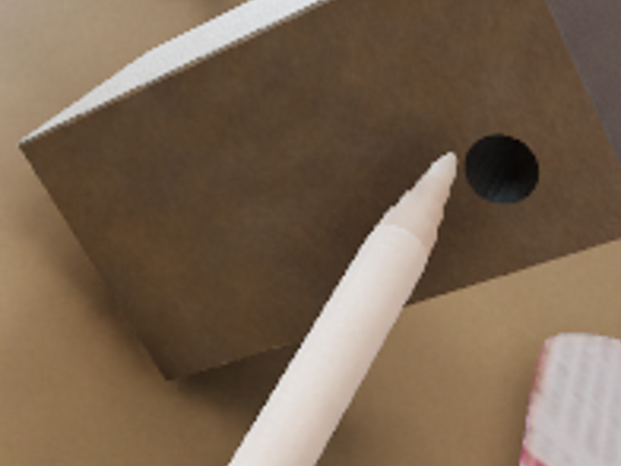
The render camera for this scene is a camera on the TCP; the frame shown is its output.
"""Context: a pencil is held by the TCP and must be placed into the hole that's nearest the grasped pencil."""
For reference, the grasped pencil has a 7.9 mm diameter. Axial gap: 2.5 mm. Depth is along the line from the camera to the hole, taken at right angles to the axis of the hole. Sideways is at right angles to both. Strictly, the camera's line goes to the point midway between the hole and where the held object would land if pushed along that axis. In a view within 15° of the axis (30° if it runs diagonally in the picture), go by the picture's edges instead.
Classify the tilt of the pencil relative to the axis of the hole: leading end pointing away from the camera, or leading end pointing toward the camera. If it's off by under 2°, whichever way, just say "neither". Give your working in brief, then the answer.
If it were straight, the pencil would be seen about 27° from end-on
It's seen about 50° from end-on
Its back end leans 50 - 27 = 23° away from the camera, so its leading end points toward the camera
=> toward
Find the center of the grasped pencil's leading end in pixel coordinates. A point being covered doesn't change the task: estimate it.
(452, 156)
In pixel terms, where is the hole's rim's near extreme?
(518, 139)
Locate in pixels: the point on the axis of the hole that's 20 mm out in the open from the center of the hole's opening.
(466, 237)
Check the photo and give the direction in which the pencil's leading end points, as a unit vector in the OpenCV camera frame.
[0.43, -0.71, 0.56]
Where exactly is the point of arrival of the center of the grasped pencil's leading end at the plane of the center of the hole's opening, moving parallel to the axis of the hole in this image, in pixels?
(457, 148)
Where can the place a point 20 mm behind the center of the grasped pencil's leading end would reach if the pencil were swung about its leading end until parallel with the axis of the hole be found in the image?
(411, 222)
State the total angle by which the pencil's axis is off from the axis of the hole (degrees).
23
